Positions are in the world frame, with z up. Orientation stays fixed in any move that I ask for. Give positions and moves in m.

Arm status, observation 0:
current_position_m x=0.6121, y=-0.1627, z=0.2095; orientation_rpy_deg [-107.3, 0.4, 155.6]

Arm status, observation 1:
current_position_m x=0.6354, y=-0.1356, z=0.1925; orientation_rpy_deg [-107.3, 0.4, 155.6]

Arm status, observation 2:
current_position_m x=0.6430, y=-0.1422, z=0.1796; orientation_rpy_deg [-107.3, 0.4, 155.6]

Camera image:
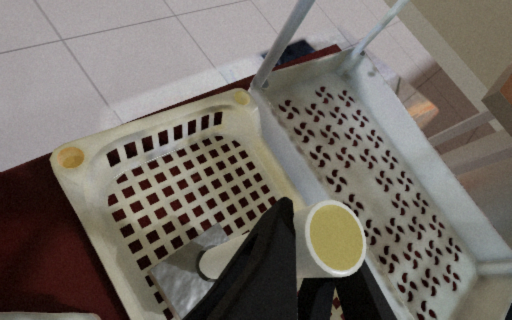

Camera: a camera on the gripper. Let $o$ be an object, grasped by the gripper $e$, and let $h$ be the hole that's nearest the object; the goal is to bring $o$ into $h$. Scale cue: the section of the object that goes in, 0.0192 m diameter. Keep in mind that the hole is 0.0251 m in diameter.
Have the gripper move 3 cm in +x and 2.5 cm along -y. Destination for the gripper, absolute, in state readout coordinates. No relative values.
x=0.6730, y=-0.1672, z=0.1796

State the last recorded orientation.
[-107.3, 0.4, 155.6]

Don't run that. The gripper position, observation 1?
x=0.6354, y=-0.1356, z=0.1925
